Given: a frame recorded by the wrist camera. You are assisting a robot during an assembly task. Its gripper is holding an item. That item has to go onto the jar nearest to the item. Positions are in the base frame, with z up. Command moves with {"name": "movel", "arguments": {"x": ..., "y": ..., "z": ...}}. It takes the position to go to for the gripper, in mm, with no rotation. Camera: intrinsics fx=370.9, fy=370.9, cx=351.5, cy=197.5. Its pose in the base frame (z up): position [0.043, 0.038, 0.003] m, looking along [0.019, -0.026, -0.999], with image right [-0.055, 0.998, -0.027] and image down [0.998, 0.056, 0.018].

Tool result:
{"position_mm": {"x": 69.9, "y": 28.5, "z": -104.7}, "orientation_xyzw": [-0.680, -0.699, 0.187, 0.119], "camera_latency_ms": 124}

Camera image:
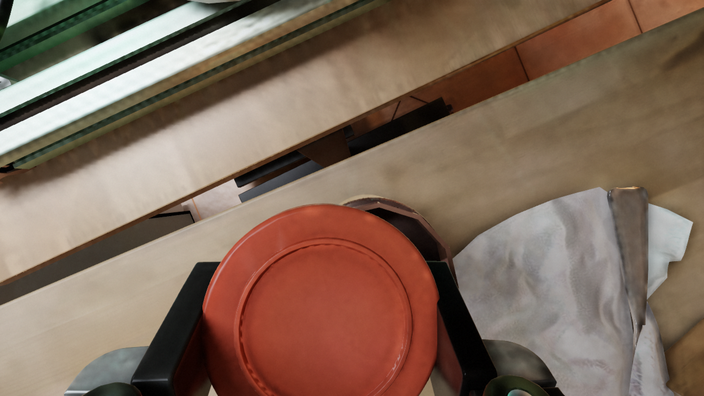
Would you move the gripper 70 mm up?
{"name": "movel", "arguments": {"x": 69.9, "y": 28.5, "z": -34.7}}
